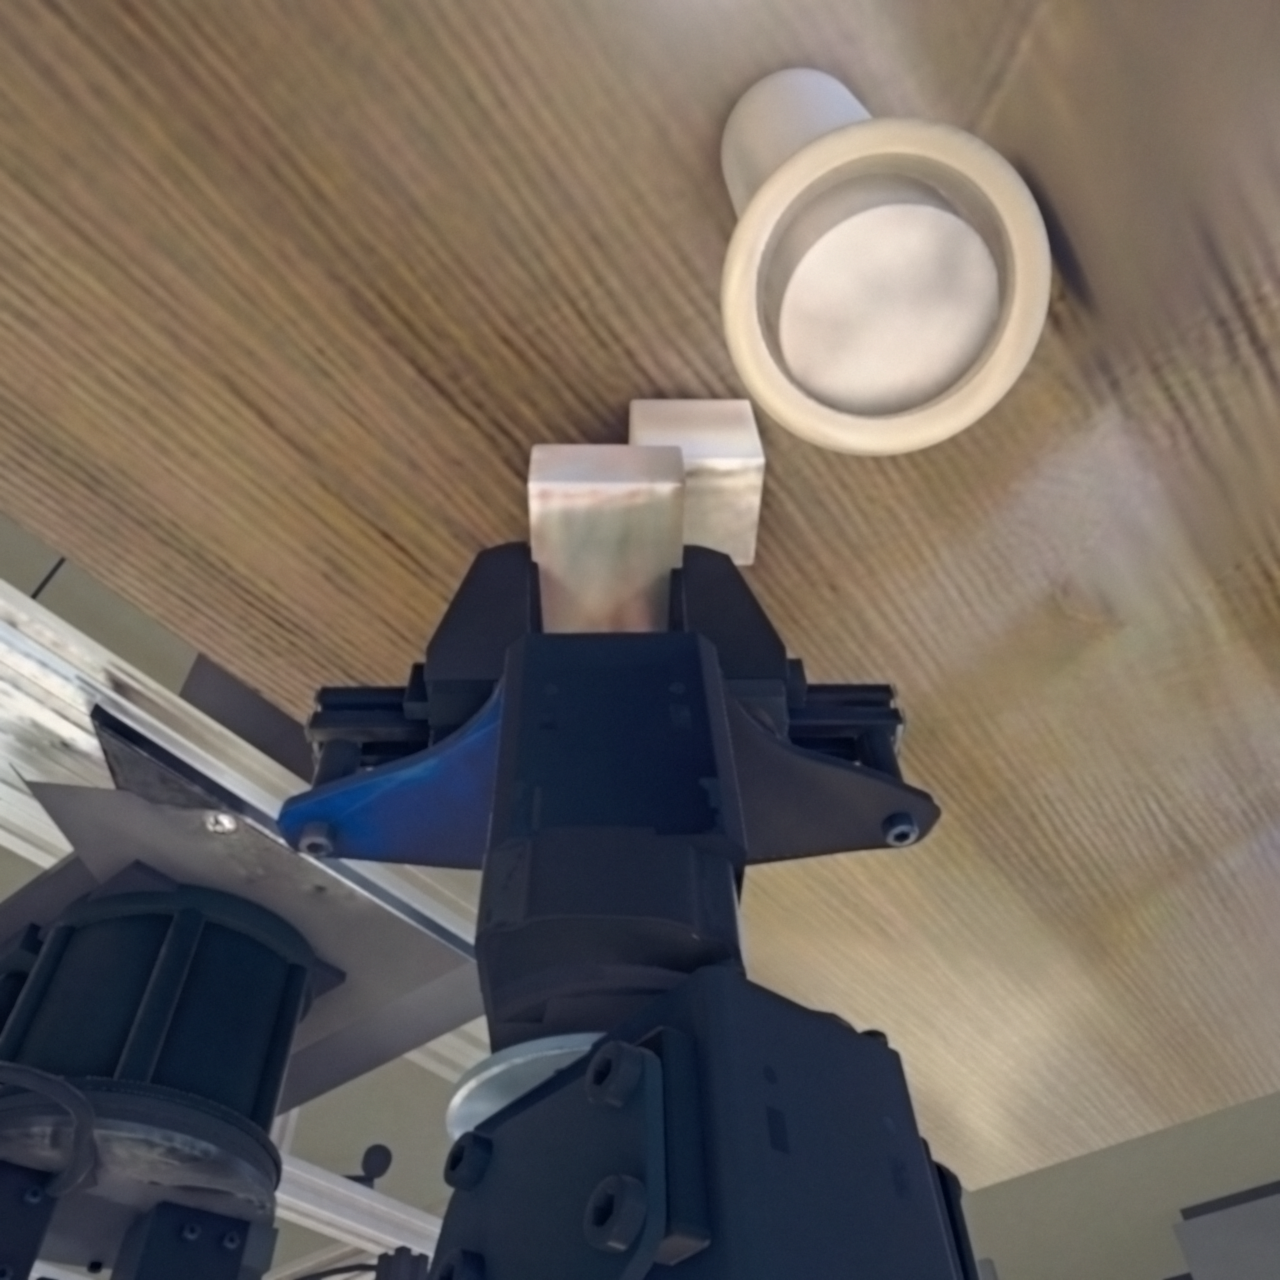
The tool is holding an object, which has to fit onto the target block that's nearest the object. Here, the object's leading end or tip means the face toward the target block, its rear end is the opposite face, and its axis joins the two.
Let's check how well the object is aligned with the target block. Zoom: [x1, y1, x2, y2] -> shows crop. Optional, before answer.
[410, 390, 880, 860]
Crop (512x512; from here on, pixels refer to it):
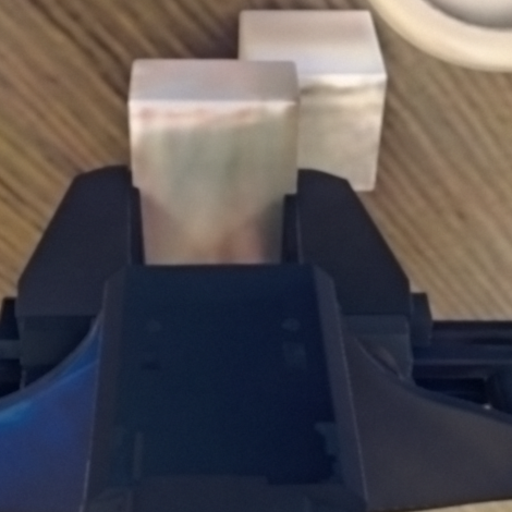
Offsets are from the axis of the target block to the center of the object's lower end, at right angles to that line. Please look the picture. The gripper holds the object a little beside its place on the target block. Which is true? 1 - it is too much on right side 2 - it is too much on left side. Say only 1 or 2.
2
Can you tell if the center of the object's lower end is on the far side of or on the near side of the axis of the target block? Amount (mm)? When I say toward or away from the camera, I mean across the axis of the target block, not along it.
Far side, 0.5 mm
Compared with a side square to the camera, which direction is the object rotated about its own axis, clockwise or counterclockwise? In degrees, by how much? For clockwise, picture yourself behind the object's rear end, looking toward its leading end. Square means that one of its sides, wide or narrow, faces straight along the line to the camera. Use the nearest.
Clockwise, 1°
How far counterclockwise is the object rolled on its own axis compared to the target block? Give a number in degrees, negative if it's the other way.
0
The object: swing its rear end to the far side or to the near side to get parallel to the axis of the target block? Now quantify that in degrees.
0°
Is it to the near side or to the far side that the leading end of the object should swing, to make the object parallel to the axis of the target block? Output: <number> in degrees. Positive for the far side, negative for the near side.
0
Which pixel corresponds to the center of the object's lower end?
(214, 196)
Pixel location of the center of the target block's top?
(311, 136)
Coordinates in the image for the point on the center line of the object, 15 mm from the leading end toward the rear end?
(214, 243)
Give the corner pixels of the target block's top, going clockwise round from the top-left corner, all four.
(242, 74), (387, 74), (374, 193), (240, 193)
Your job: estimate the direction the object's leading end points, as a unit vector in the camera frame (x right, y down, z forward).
[-0.03, -0.63, 0.78]
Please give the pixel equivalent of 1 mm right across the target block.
4.9
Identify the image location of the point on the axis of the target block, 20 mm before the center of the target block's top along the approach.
(319, 192)
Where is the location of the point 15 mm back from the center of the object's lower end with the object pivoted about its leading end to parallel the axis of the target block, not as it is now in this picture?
(215, 244)
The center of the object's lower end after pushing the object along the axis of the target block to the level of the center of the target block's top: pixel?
(213, 146)
